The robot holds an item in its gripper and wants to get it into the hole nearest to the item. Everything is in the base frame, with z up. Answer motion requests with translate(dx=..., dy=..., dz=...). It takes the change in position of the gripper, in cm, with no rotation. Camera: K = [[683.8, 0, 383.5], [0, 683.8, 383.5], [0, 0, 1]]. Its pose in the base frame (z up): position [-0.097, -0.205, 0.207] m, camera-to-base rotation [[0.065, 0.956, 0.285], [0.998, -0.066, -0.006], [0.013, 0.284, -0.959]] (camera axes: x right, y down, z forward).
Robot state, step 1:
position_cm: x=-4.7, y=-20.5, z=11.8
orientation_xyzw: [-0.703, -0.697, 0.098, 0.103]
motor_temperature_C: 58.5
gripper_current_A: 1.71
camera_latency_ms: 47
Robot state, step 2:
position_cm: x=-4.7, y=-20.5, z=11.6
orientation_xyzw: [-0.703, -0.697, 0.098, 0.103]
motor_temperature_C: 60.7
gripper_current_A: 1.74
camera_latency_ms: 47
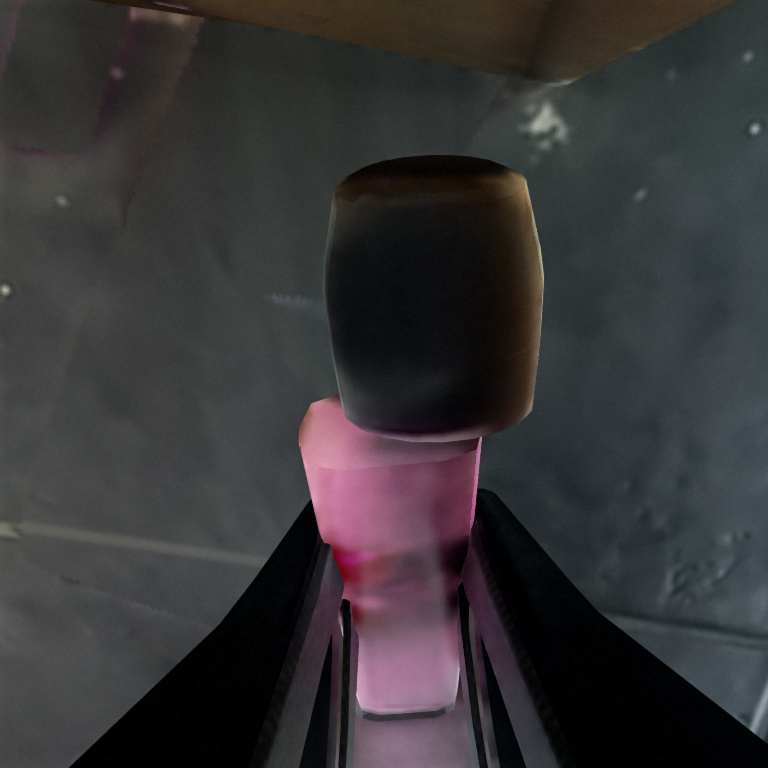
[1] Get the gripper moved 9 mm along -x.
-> translate(dx=-0.9, dy=0.0, dz=0.0)
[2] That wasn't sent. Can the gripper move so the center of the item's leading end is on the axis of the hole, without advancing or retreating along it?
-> translate(dx=0.0, dy=-0.1, dz=0.0)
